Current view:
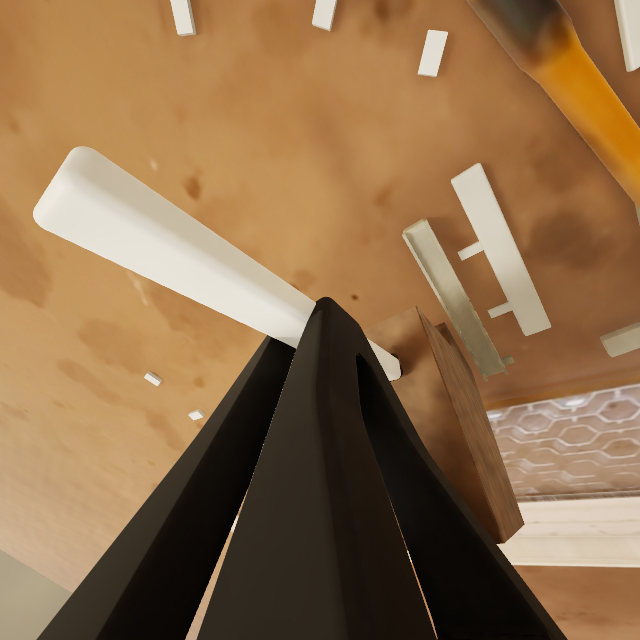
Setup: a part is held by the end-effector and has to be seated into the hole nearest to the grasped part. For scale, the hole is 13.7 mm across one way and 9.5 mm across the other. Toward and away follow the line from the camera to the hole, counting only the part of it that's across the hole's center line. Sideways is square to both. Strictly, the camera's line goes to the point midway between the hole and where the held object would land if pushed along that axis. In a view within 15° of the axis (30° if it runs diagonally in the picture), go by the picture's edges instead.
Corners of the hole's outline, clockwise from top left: [362, 364], [397, 351], [404, 376], [368, 389]
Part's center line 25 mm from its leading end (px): [346, 350]
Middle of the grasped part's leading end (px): [385, 372]
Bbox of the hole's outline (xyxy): [362, 351, 404, 389]

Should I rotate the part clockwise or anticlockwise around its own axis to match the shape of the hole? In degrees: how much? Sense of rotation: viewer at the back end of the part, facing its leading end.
6 degrees anticlockwise
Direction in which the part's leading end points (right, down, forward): [0.59, 0.38, 0.71]

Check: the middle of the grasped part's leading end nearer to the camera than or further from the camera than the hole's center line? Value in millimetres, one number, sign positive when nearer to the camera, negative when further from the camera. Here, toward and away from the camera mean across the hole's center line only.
2.1

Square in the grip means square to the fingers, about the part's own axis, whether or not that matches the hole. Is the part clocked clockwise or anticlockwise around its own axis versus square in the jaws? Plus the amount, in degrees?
7 degrees clockwise
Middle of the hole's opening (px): [382, 370]
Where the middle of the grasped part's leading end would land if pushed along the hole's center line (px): [387, 373]
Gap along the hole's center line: 1.4 mm

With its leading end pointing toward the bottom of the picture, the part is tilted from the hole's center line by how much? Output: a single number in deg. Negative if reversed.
-1
